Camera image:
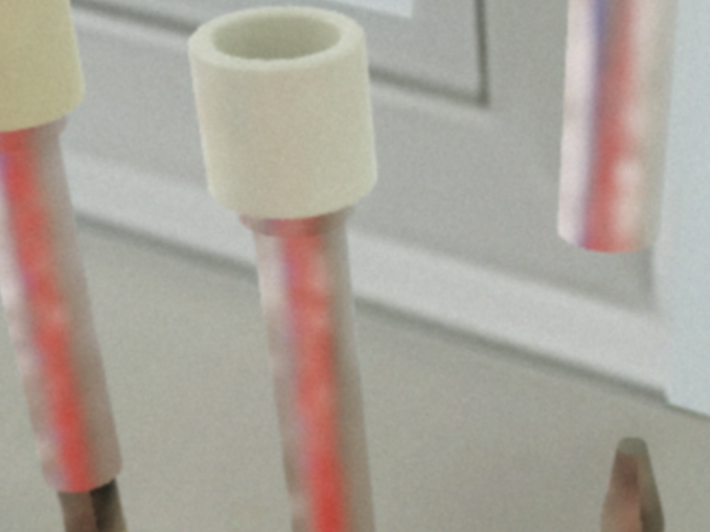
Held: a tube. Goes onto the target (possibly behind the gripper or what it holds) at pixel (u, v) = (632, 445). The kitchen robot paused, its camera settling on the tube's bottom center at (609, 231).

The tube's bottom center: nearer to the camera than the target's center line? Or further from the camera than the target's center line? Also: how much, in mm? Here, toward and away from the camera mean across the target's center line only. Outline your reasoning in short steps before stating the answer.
Bottom at (609, 231), target at (632, 445)
Gap along the axis ≈ 33.8 mm
Pushed straight on, it lands at (609, 462)
Its miss has a component of 16.7 px nearer to the camera
Scale that way ≈ 4.61 px/mm
Offset = 16.7 / 4.61 = 3.6 mm
So: Nearer, 3.6 mm
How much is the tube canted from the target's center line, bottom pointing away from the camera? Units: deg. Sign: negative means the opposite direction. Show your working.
If it were straight, the tube would be seen about 62° from end-on
It's seen about 66° from end-on
Its back end leans 66 - 62 = 4° further from the camera, so its bottom points nearer to the camera
So: -4
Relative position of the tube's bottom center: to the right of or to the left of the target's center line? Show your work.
Bottom at (609, 231), target at (632, 445)
Gap along the axis ≈ 33.8 mm
Pushed straight on, it lands at (609, 462)
Its miss has a component of 22.6 px to the left
Scale that way ≈ 7.76 px/mm
Offset = 22.6 / 7.76 = 2.9 mm
So: Left
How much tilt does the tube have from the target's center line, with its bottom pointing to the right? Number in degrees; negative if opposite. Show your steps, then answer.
Bottom at (609, 231)
20 mm back along its center line: (619, 68)
If it were straight, that would be at (608, 73)
The difference has a component of 10.9 px to the right
At about 9.0 px/mm, that's 10.9 / 9.0 = 1.2 mm
Its back end leans asin(1.2 / 20) = 3° that way, so its bottom points to the left
So: -3
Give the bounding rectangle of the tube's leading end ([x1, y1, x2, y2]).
[557, 211, 660, 252]
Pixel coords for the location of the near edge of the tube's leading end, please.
(608, 252)
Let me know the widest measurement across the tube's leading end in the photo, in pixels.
103 px
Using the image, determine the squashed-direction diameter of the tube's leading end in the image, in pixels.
40 px
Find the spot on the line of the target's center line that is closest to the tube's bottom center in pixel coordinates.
(633, 217)
